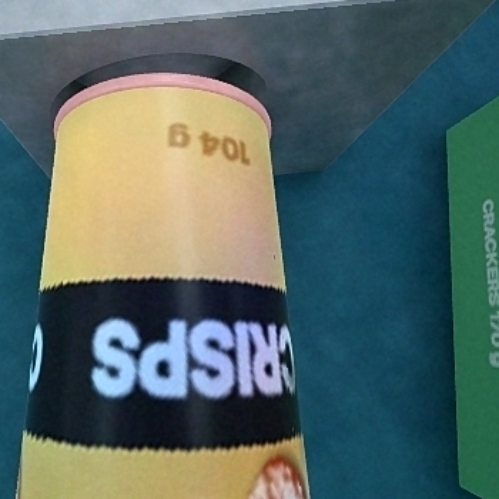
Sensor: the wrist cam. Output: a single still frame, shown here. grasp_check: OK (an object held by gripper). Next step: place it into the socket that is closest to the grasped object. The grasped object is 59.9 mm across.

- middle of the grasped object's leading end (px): [162, 134]
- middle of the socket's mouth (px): [159, 115]
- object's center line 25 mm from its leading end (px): [162, 218]
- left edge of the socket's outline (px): [53, 127]
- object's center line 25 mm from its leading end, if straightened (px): [171, 220]
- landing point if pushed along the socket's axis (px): [159, 111]
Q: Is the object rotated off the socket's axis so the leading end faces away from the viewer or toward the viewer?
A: away
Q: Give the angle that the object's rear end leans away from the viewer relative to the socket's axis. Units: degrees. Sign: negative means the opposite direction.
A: -4
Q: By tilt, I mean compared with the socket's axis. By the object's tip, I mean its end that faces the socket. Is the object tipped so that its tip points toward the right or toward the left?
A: Its tip points toward the right.
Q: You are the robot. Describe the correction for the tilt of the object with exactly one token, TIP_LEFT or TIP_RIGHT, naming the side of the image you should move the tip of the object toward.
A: TIP_LEFT
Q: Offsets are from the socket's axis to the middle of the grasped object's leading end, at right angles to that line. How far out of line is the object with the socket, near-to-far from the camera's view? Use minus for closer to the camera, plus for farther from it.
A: -2.8 mm
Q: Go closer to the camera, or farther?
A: Farther.
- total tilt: 7 degrees
